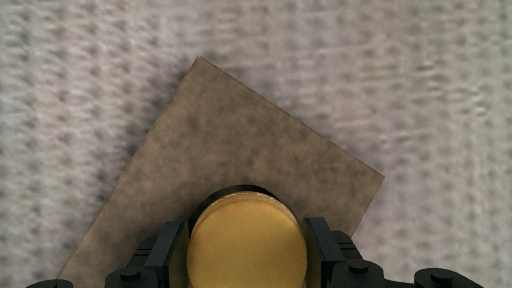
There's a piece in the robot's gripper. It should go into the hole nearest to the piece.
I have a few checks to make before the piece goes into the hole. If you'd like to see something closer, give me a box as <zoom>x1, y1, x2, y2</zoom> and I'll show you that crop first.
<zoom>100, 38, 350, 288</zoom>
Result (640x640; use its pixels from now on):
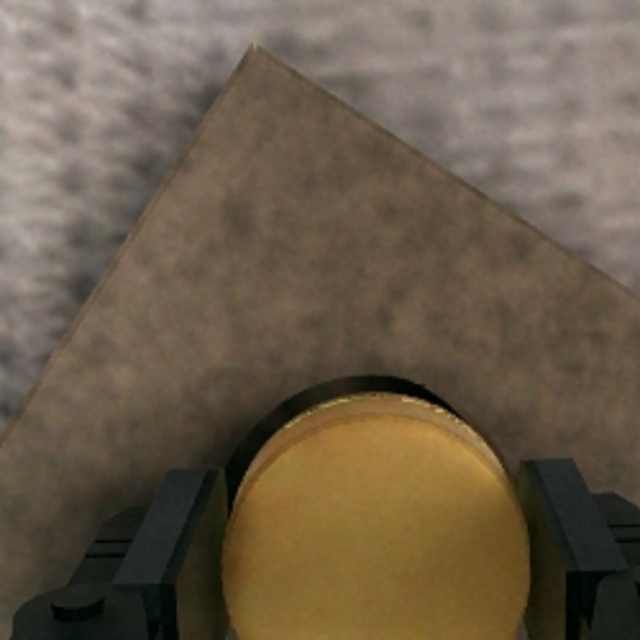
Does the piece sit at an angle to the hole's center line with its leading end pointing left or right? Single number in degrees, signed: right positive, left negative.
10
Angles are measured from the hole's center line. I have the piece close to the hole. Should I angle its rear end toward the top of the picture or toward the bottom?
Top
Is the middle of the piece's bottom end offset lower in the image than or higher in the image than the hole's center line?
Higher
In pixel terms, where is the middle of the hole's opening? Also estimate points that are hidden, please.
(368, 534)
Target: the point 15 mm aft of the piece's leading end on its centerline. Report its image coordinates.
(377, 565)
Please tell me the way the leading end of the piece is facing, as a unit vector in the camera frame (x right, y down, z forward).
[-0.04, -0.03, 1.00]
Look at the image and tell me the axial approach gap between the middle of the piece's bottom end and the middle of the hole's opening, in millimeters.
4.3 mm
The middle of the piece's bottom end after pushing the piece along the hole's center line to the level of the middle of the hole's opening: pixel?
(369, 528)
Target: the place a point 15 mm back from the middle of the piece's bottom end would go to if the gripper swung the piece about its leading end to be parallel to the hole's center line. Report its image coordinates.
(397, 557)
